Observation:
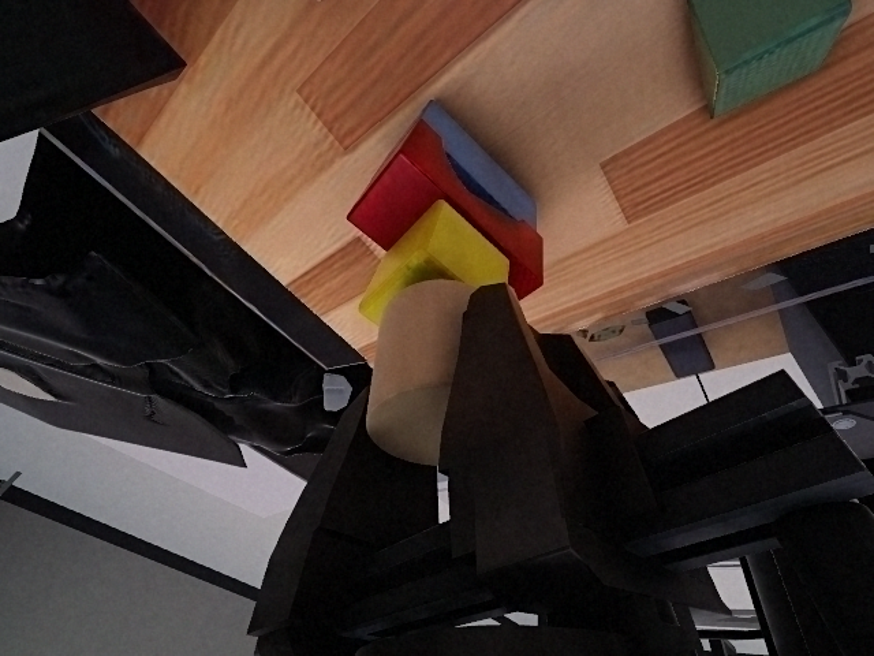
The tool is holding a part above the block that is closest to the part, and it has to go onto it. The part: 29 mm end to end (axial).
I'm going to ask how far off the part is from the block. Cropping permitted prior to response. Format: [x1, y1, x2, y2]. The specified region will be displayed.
[340, 180, 650, 490]
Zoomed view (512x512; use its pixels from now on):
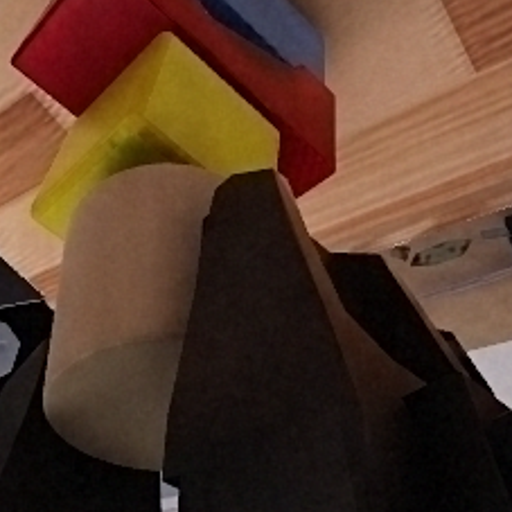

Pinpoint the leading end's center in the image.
[165, 241]

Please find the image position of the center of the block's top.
[143, 228]

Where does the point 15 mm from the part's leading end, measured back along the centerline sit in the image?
[167, 320]

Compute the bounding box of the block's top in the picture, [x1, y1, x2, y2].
[23, 119, 272, 311]

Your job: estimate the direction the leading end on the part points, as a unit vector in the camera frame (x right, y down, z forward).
[-0.01, -0.69, 0.73]

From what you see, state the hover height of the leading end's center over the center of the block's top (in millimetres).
7

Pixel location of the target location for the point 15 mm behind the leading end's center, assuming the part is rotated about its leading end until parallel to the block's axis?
[145, 320]

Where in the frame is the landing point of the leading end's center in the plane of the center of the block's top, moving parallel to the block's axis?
[174, 209]

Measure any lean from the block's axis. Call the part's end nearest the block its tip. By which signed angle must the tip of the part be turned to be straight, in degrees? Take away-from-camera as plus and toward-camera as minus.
-3°

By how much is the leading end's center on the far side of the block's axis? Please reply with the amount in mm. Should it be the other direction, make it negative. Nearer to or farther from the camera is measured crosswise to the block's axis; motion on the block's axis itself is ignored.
-6

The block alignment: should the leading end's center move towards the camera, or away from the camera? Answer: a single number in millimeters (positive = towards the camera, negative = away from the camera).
-6

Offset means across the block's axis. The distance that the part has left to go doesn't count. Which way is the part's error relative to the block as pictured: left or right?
Right

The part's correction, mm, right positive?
-4 mm
